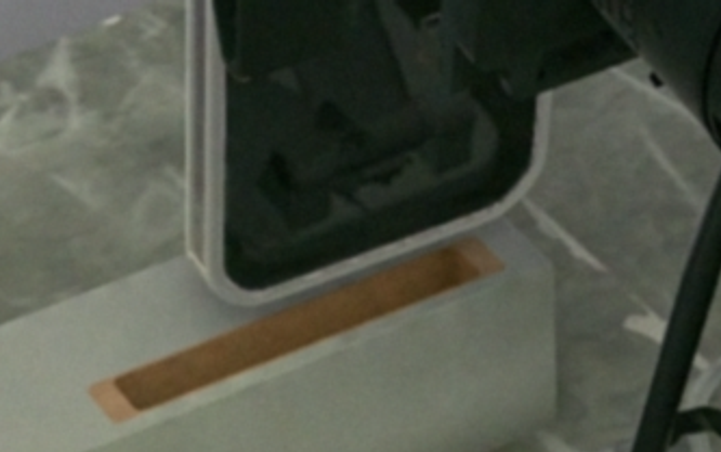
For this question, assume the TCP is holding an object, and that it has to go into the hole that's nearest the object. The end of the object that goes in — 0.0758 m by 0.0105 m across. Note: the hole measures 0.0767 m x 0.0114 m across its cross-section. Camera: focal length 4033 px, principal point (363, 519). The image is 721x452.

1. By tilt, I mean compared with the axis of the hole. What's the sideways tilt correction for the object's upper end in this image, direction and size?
Left, 4°
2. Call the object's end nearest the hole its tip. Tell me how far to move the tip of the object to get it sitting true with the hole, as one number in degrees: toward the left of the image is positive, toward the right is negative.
-4°
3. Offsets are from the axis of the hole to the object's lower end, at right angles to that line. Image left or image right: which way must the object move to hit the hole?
Image left
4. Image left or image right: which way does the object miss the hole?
Image right
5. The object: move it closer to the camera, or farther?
Closer
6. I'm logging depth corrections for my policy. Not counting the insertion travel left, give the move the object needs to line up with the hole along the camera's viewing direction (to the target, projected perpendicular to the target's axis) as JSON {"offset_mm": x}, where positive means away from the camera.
{"offset_mm": -13}
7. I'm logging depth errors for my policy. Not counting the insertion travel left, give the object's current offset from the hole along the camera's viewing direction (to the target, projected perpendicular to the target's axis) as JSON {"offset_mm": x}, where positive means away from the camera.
{"offset_mm": 13}
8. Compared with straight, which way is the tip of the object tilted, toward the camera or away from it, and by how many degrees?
Away from the camera, 4°
